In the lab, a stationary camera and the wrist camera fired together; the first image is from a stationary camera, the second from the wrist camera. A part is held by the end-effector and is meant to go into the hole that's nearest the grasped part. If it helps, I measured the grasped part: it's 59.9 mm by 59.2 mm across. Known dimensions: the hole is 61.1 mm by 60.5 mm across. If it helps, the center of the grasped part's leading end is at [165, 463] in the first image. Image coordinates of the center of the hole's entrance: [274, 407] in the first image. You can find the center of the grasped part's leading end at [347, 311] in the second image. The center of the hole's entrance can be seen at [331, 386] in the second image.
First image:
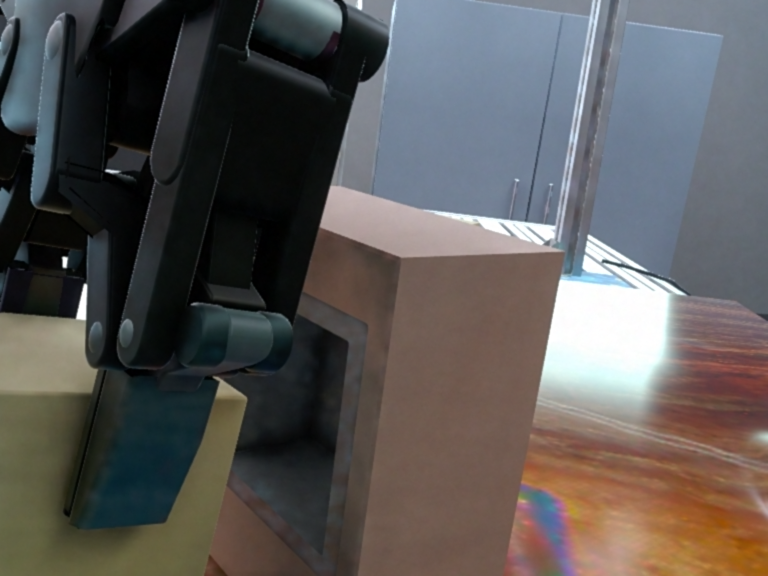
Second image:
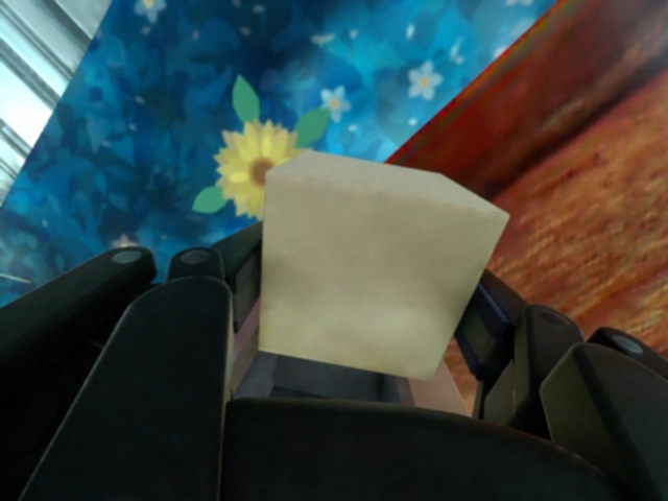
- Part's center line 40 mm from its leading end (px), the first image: [2, 471]
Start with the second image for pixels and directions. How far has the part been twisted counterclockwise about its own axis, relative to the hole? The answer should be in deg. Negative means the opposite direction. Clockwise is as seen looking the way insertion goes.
1
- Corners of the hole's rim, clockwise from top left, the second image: [281, 332], [390, 356], [416, 480], [230, 438]
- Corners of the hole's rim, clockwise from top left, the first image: [232, 277], [349, 341], [322, 557], [217, 457]
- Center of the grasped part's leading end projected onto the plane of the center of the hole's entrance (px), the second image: [334, 369]
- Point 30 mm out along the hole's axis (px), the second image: [344, 327]
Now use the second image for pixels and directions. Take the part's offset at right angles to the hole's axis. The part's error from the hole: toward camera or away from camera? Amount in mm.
Away from camera, 11.0 mm.
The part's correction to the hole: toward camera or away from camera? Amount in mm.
Toward camera, 11.0 mm.
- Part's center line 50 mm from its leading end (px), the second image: [372, 202]
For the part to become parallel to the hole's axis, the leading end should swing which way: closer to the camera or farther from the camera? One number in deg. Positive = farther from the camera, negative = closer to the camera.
-11
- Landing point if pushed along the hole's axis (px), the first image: [269, 441]
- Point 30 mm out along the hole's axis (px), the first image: [174, 425]
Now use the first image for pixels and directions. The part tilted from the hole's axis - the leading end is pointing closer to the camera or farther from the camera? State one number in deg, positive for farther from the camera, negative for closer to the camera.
6
